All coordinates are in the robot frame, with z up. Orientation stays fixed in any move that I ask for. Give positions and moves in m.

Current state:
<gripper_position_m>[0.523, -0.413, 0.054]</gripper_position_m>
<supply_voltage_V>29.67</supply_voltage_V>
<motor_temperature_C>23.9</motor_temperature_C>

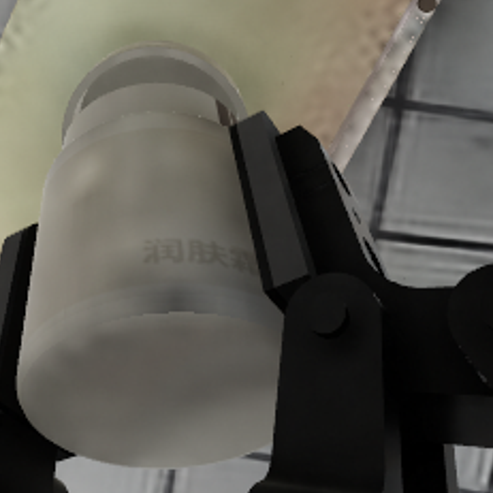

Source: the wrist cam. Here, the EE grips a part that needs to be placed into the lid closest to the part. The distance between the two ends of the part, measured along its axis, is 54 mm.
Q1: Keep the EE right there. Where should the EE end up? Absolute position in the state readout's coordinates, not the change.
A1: [0.523, -0.413, 0.054]
